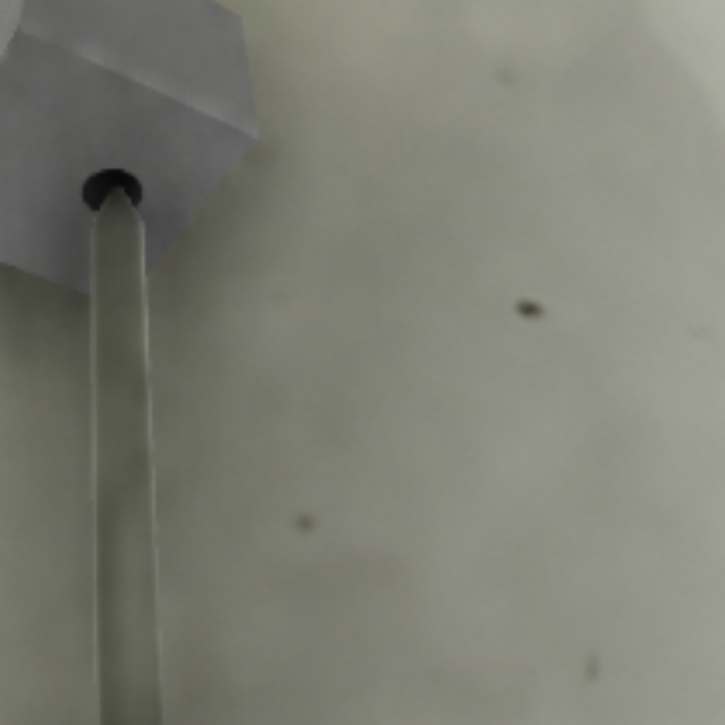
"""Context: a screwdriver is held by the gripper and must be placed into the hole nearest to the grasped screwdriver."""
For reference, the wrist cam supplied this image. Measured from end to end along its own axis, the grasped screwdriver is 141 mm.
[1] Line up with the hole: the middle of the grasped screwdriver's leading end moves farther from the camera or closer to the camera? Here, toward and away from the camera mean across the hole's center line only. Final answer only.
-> Farther

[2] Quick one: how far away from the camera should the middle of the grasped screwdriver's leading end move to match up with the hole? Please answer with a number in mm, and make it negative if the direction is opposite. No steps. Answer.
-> 1.9

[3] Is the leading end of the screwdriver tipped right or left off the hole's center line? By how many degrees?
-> Left, 1 degree

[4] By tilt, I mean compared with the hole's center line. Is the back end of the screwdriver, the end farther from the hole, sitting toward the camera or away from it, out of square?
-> Away from it

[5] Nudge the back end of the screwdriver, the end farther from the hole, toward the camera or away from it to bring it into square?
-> Toward the camera

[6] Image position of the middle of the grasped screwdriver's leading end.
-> [116, 189]

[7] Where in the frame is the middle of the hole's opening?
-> [112, 193]

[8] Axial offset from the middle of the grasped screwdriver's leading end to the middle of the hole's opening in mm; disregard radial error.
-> 1.8 mm

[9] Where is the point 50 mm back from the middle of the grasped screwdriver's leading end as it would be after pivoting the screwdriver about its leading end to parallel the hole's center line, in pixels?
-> [111, 619]

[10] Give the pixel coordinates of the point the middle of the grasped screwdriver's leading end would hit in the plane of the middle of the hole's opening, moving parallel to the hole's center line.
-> [116, 178]
